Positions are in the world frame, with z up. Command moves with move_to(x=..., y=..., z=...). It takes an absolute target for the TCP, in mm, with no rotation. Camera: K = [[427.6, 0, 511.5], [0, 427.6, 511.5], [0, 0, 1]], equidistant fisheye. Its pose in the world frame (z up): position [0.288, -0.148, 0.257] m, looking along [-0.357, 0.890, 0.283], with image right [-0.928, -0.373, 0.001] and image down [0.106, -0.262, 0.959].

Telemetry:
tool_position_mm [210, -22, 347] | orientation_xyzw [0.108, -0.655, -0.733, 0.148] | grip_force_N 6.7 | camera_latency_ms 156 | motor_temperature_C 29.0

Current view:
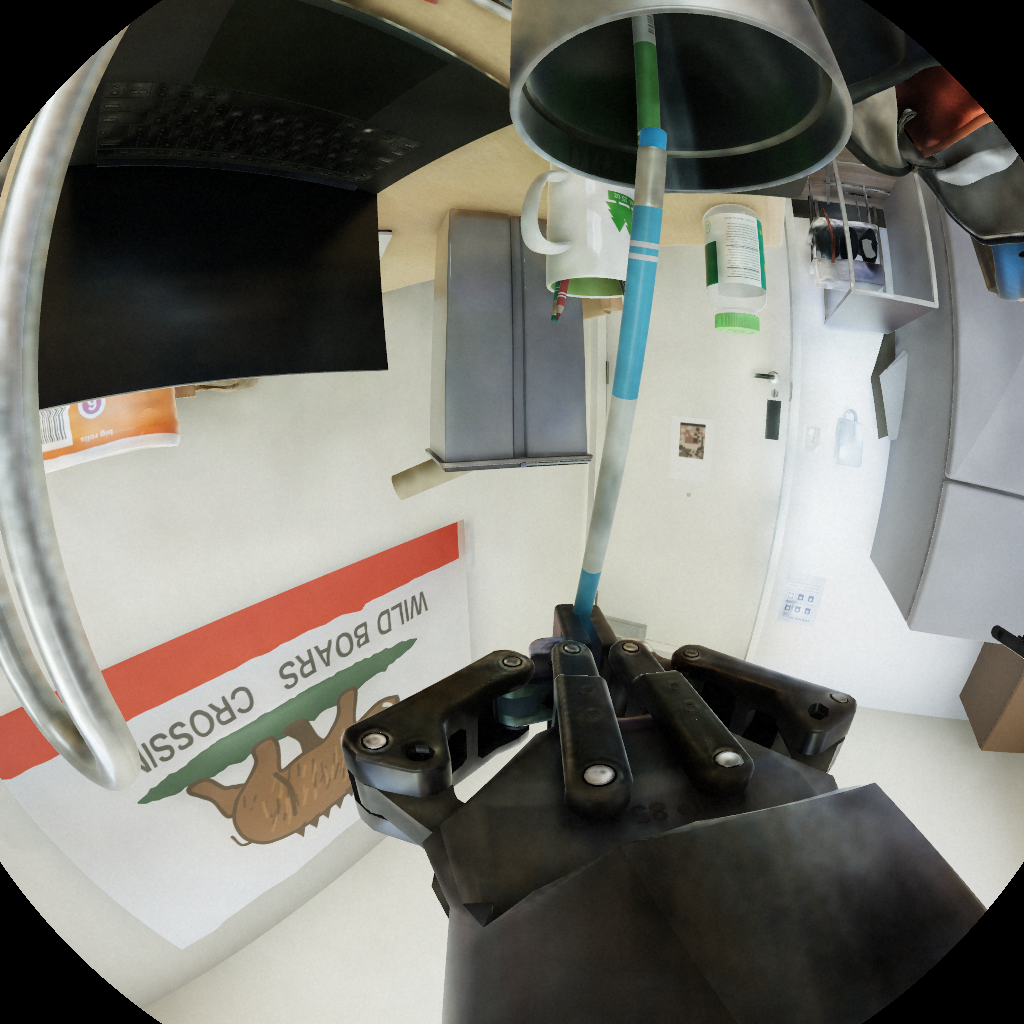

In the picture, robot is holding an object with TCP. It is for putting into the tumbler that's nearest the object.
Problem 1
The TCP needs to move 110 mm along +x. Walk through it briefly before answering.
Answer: Now at [210, -22, 347]
Move by [110, 0, 0]
x: 210 + 110 = 320
y: -22 + 0 = -22
z: 347 + 0 = 347
=> move_to(x=320, y=-22, z=347)
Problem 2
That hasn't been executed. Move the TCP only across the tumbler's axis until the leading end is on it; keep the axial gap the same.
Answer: move_to(x=203, y=-26, z=347)
